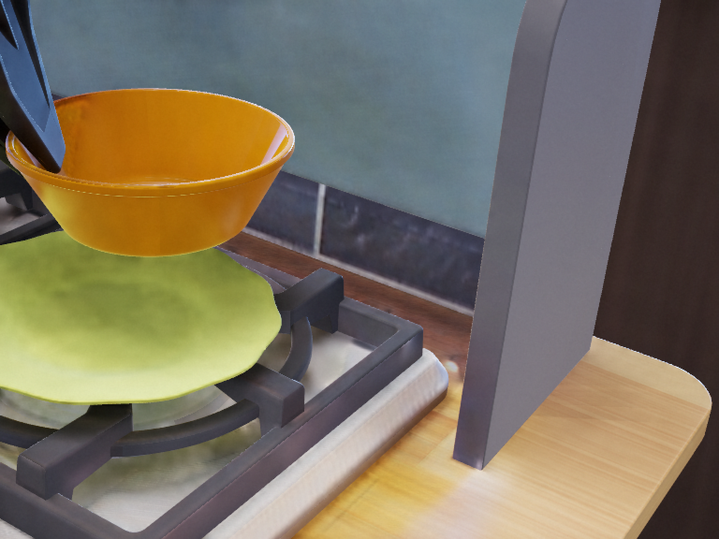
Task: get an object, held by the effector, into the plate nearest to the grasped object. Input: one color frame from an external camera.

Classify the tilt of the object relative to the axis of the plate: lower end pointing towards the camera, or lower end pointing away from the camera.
Towards

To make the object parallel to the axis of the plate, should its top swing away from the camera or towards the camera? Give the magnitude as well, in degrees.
2.6° towards

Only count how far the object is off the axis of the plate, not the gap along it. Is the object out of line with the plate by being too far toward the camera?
No

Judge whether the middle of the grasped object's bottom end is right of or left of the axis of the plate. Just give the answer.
Right

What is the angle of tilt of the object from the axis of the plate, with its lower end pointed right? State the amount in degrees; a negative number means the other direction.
+2.0

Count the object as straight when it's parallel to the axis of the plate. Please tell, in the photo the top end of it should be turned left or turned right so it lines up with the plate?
right
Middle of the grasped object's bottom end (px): [155, 220]
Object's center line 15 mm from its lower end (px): [153, 171]
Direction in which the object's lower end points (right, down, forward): [-0.04, 0.90, 0.43]
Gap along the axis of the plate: 2.07 cm
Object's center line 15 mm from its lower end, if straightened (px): [155, 172]
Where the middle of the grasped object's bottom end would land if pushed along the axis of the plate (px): [155, 283]
